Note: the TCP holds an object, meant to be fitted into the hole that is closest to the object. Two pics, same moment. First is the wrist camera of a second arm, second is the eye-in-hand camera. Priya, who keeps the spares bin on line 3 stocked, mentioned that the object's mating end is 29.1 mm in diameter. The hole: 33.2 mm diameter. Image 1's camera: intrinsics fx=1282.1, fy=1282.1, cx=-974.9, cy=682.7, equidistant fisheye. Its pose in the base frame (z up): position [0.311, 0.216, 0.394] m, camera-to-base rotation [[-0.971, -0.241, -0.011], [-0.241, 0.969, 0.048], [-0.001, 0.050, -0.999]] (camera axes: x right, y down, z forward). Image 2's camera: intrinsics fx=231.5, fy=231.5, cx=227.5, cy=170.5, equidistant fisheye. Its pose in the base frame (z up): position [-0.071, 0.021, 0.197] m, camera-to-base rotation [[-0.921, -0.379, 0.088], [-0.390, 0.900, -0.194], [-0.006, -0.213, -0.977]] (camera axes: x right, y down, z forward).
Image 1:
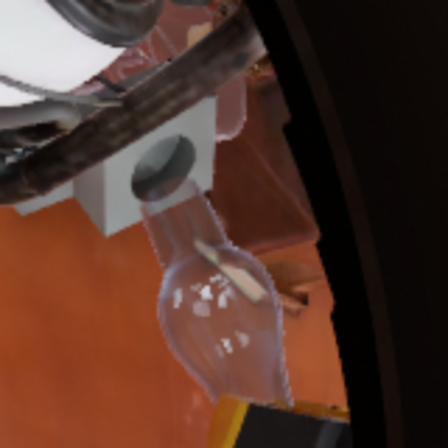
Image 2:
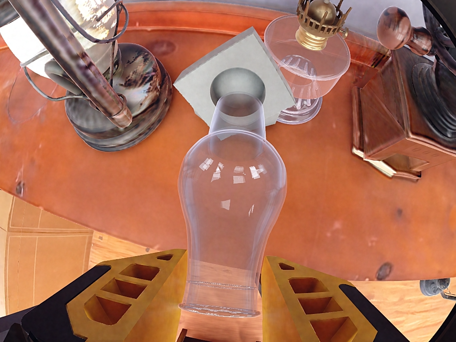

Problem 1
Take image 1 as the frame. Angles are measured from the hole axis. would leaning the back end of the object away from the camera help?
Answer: no
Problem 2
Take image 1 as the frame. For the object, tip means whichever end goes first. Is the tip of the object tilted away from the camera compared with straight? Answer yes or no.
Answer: no
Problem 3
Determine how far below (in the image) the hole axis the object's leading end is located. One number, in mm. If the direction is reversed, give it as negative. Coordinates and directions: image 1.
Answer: 5.4
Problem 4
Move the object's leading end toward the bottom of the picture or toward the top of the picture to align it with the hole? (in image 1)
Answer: Up
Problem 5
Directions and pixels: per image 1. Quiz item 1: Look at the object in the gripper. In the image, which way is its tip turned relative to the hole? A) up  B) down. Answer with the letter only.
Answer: A
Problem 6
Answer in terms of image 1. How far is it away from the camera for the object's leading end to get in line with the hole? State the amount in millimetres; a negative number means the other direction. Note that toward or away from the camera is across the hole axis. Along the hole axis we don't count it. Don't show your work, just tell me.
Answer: -4.5
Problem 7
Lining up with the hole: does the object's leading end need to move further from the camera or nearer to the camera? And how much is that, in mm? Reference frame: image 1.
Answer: 4.5 mm nearer
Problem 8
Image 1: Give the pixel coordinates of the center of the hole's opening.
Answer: [163, 169]
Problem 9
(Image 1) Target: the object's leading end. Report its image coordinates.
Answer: [168, 196]
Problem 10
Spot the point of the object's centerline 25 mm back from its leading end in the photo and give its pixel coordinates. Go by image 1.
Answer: [195, 254]
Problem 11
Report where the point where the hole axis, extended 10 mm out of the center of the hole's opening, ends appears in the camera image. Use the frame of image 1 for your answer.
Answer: [178, 187]
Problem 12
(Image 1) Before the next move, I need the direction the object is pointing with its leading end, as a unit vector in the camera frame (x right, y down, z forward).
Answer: [-0.06, -0.96, 0.28]
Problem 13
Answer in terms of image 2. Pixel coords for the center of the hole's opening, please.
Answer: [237, 93]
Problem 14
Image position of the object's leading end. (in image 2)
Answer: [239, 109]
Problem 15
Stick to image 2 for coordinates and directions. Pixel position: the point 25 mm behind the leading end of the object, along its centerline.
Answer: [236, 142]
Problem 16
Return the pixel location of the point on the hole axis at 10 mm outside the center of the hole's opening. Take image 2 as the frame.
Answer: [236, 100]
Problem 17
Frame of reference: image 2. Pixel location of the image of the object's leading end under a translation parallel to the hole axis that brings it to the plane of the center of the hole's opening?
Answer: [240, 103]
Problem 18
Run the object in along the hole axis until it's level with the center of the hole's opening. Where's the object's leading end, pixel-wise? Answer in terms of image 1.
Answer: [158, 183]
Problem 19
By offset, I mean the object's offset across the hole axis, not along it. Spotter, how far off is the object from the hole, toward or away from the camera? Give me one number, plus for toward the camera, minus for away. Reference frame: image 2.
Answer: -6.7 mm
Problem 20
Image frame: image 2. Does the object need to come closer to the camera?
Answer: Yes.
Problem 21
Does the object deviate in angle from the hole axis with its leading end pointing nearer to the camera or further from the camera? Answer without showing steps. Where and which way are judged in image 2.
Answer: Nearer
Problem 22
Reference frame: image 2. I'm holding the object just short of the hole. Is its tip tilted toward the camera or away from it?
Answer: Toward the camera.
